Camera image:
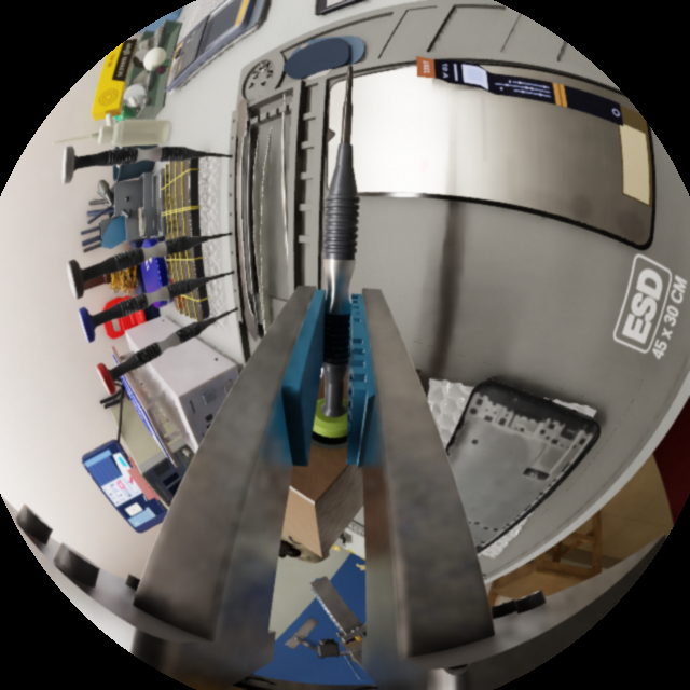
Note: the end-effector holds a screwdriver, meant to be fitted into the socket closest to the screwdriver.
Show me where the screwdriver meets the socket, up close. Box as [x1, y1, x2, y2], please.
[230, 240, 490, 500]
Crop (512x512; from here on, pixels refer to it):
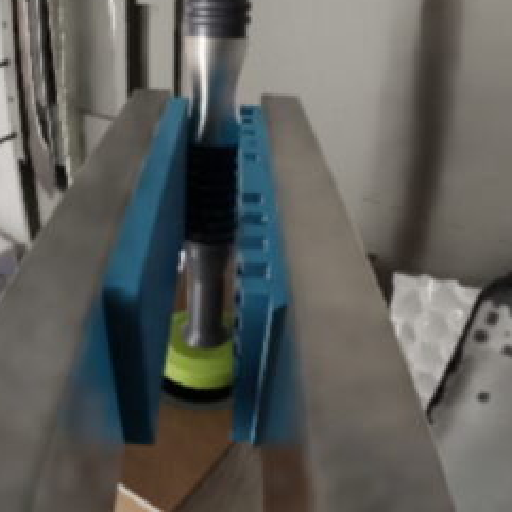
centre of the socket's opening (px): [202, 363]
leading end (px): [204, 355]
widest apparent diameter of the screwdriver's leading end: 101 px
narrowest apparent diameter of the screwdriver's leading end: 66 px
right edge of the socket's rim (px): [254, 363]
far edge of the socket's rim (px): [202, 329]
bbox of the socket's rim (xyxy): [149, 329, 254, 403]
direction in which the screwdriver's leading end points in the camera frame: [-0.05, 0.91, 0.41]
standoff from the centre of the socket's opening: 1.9 mm
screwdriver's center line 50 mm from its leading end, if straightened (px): [207, 97]
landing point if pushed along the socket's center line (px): [204, 362]

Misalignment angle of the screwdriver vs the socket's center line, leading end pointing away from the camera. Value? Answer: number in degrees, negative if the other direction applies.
-3

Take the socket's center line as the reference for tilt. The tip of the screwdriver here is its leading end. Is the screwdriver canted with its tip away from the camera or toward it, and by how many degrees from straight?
Tip toward the camera, 3°

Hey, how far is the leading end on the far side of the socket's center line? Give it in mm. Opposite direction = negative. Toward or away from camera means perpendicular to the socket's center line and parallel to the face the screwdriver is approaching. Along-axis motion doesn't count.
0.3
